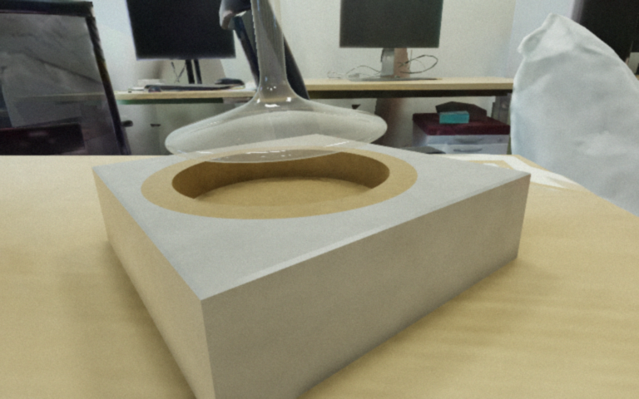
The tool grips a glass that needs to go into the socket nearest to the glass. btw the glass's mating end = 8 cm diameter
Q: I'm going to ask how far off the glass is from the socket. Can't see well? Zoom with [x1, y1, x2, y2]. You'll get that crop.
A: [70, 0, 460, 390]
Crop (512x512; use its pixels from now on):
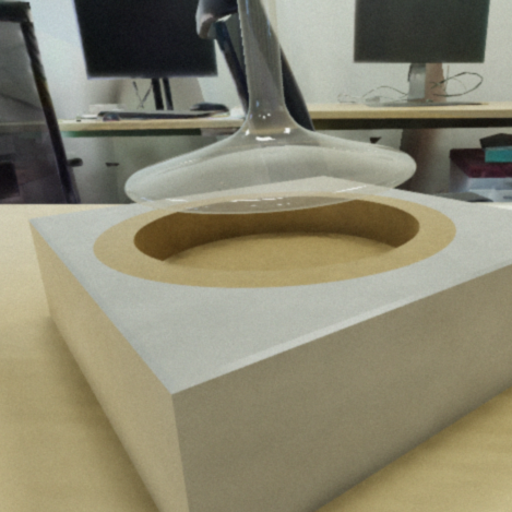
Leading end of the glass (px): (273, 173)
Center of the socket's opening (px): (280, 223)
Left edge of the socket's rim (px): (138, 230)
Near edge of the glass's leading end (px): (276, 213)
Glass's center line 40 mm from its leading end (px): (258, 16)
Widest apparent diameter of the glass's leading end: 291 px
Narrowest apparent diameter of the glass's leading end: 63 px
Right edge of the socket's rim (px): (414, 216)
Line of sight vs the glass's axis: 78 degrees
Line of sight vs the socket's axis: 76 degrees
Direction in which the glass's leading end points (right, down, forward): [0.06, 0.92, 0.39]
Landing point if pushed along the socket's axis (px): (276, 222)
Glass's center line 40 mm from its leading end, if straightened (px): (264, 17)

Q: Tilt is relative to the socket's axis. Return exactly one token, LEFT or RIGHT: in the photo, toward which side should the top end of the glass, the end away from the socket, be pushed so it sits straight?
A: RIGHT

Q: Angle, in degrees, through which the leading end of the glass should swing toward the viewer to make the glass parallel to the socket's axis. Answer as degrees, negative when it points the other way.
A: +3

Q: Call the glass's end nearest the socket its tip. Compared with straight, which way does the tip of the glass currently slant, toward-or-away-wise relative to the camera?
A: Away from the camera
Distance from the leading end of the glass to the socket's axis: 1.4 mm
